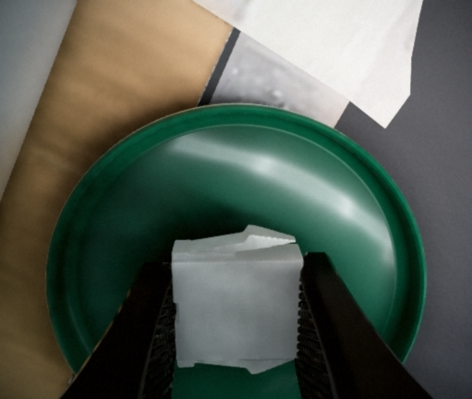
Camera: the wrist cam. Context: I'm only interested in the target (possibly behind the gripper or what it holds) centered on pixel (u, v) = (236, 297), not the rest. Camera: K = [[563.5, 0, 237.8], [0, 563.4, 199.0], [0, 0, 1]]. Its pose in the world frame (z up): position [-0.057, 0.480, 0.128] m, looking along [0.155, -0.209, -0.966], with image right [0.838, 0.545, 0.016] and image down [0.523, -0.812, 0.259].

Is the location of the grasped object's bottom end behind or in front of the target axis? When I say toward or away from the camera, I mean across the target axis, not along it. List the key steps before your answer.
Leading end at (237, 292), target at (236, 297)
Gap along the axis ≈ 6.0 mm
Pushed straight in, it lands at (237, 281)
Its miss has a component of 16.4 px toward the viewer
Scale that way ≈ 4.05 px/mm
Offset = 16.4 / 4.05 = 4.0 mm
So: In front

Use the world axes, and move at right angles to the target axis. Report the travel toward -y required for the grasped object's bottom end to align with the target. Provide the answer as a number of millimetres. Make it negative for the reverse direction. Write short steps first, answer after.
Move to the right ≈ -0.3 mm, along [0.82, 0.57, 0.00]
Move away from the viewer ≈ 4.1 mm, along [0.57, -0.82, 0.00]
y: -0.3 × 0.57 + 4.1 × -0.82 = -3.5 mm
So: +3.5

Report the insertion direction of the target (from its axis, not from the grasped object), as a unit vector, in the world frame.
[0.00, 0.00, -1.00]

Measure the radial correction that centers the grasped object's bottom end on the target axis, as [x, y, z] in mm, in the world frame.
[2.1, -3.5, 0.0]

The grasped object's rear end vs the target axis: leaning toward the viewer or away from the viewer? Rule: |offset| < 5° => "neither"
neither

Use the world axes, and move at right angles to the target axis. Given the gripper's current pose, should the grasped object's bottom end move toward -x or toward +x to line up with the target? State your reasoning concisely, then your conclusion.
Move to the right ≈ -0.3 mm, along [0.82, 0.57, 0.00]
Move away from the viewer ≈ 4.1 mm, along [0.57, -0.82, 0.00]
x: -0.3 × 0.82 + 4.1 × 0.57 = 2.1 mm
So: +x
